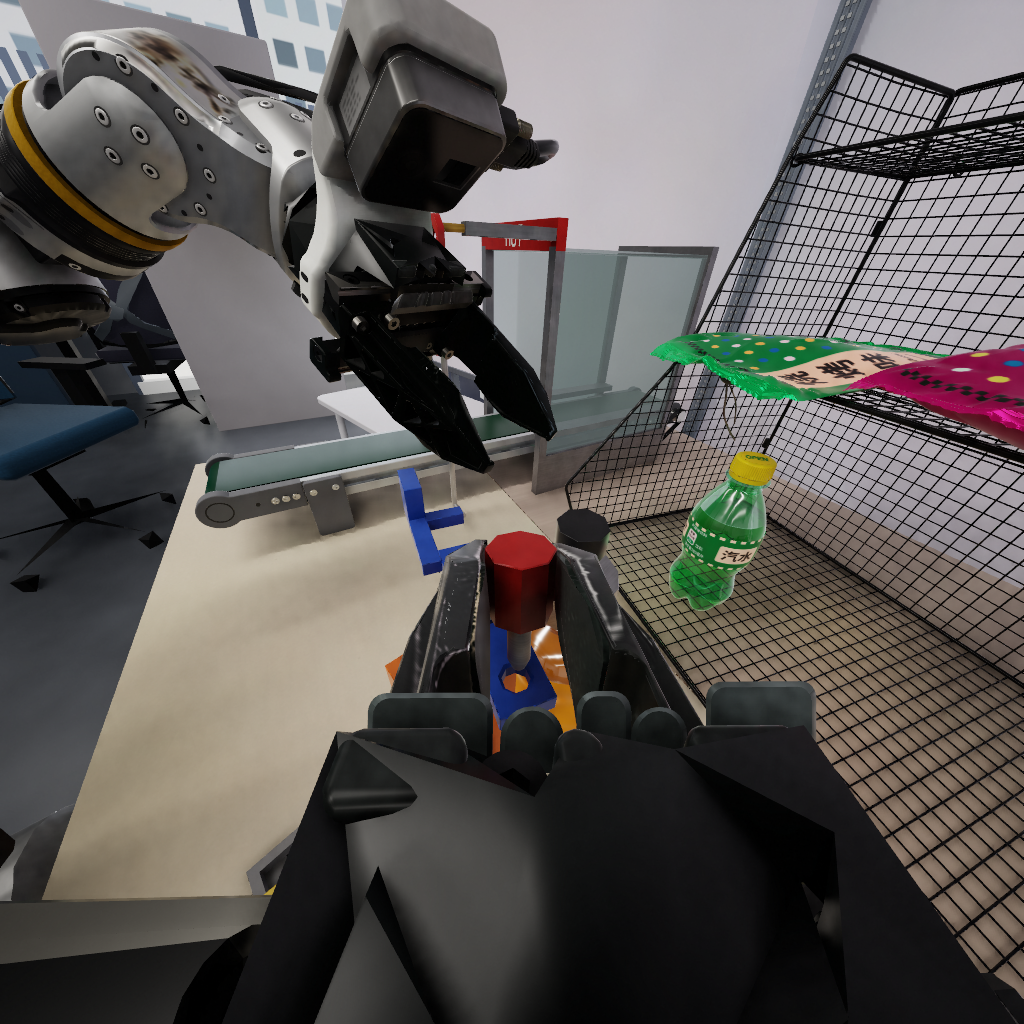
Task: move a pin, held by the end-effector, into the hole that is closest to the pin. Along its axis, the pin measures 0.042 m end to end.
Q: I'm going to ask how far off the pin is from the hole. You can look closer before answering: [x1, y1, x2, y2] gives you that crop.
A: [450, 590, 600, 740]
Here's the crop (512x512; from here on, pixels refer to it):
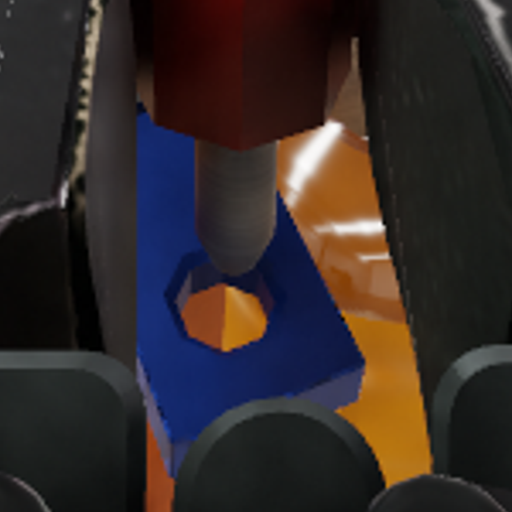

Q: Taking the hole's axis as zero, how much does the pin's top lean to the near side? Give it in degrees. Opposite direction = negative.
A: -9

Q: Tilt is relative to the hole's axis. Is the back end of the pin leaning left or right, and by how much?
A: Left, 2°

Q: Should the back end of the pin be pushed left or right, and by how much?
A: Right, 2°

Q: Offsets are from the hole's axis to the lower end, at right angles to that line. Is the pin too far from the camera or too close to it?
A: Too far from the camera, by 2.2 mm.

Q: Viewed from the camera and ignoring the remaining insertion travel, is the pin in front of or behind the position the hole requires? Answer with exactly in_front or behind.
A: behind

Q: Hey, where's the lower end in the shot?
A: (234, 257)

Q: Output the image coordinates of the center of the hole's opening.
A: (225, 296)

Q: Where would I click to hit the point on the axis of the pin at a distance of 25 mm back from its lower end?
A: (238, 37)

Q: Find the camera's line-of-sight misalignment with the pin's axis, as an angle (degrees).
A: 41°

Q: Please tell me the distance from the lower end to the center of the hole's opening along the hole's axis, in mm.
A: 2.7 mm

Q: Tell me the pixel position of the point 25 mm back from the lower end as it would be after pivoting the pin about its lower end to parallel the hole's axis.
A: (247, 75)

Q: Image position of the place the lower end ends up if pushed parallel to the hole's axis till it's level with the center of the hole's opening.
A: (232, 274)
